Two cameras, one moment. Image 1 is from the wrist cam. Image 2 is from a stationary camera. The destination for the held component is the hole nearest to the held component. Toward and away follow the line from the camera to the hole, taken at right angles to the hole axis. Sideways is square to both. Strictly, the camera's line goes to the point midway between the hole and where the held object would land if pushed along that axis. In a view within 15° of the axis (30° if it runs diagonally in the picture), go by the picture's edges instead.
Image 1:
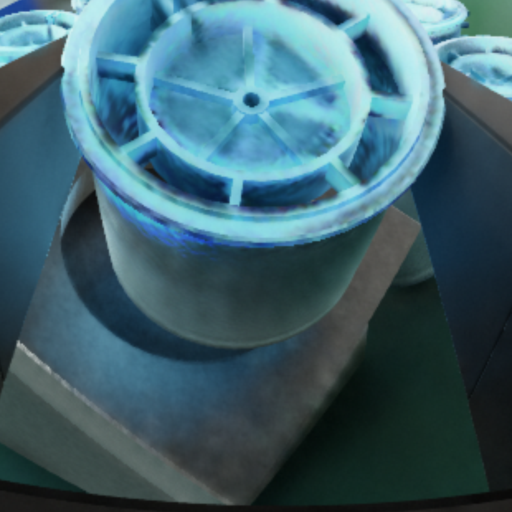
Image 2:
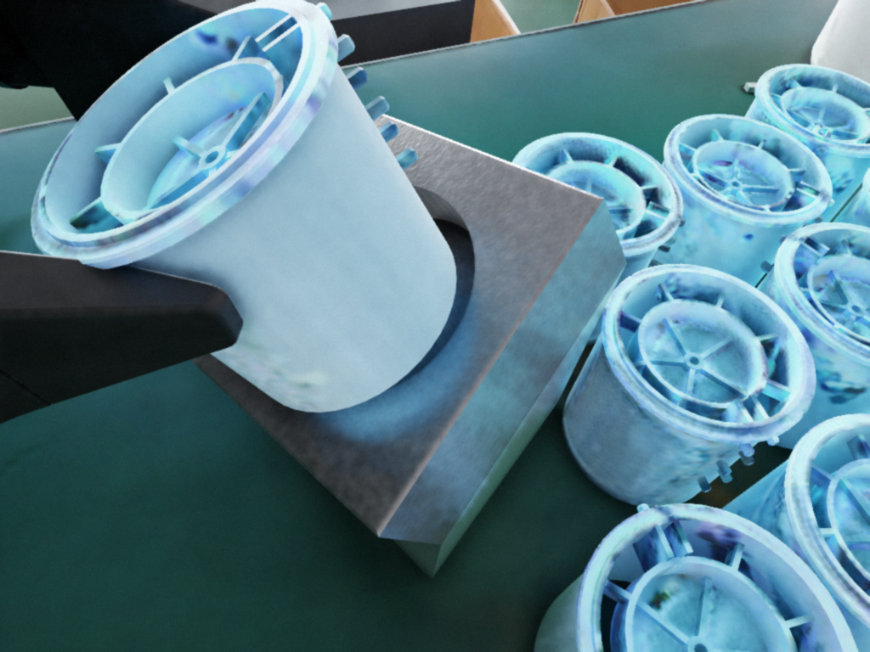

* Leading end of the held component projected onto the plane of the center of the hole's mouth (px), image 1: (227, 243)
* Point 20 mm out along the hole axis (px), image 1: (211, 195)

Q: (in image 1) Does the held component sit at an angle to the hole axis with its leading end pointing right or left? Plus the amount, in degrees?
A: Right, 10°

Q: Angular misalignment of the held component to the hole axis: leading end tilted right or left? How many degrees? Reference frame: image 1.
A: Right, 10°
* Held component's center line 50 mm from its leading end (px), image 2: (191, 134)

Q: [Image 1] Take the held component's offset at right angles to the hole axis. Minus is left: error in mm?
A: 7 mm

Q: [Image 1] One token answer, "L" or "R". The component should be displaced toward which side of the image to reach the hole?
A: L
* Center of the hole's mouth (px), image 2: (367, 284)
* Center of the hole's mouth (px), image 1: (190, 239)
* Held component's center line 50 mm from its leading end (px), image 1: (253, 79)
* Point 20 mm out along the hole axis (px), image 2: (317, 245)
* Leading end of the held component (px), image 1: (234, 231)
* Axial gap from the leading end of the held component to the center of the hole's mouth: 6 mm
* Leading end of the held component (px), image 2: (349, 306)
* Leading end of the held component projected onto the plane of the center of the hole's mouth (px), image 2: (363, 316)

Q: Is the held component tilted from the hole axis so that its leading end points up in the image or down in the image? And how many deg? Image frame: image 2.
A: Down, 9°

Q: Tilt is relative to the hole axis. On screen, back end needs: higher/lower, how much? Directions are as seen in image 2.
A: Lower, 9°
